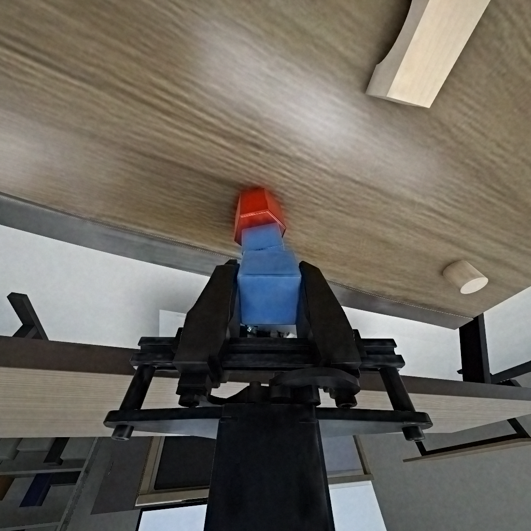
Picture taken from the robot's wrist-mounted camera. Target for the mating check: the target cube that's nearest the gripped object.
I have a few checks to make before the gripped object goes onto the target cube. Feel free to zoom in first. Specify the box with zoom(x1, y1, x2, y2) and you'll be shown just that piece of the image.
zoom(190, 200, 330, 340)
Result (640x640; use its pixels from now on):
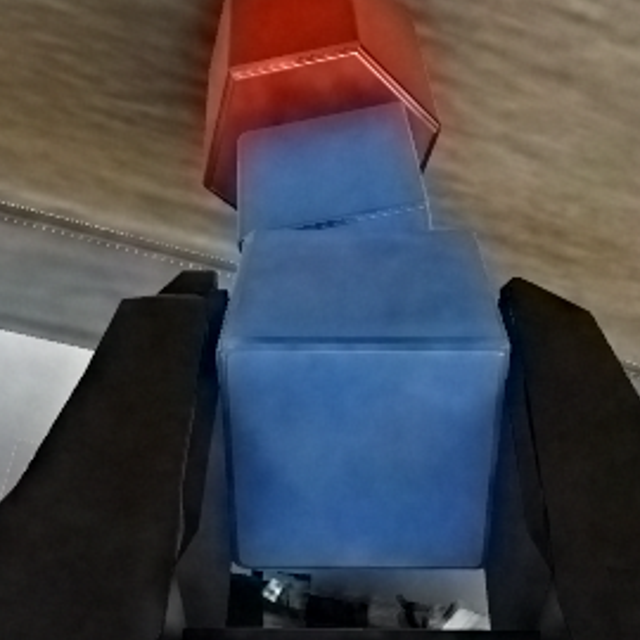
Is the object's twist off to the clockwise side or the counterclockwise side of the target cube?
clockwise
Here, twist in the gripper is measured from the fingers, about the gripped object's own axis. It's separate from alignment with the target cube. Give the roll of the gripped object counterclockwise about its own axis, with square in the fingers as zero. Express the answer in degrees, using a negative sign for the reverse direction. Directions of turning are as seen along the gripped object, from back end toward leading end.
+0.3
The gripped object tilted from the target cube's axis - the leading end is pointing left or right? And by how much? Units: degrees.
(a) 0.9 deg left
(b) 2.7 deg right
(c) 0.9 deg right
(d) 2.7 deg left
b
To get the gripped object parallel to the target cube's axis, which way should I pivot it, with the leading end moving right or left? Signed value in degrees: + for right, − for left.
-2.7
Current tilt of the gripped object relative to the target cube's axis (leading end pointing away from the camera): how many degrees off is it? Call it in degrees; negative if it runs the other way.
+16.0
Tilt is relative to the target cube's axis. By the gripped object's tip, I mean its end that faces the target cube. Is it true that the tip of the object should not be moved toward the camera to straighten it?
No
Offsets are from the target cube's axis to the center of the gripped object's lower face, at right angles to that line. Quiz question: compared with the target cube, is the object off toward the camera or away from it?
Toward it
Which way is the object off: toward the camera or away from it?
Toward the camera, 8 mm.
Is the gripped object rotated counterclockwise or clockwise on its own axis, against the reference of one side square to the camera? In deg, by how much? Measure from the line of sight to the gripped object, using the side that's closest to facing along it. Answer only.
Clockwise, 1.7 deg
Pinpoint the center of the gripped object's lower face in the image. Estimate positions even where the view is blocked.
(358, 332)
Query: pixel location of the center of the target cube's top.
(349, 298)
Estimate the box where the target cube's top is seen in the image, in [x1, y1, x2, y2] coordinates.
[232, 202, 451, 380]
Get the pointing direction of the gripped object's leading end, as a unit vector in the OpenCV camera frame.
[0.00, -0.44, 0.90]
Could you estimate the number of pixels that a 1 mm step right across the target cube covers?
6.6
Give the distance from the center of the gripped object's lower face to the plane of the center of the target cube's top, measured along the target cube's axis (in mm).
16 mm
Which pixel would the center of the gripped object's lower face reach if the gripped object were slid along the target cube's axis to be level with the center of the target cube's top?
(349, 256)
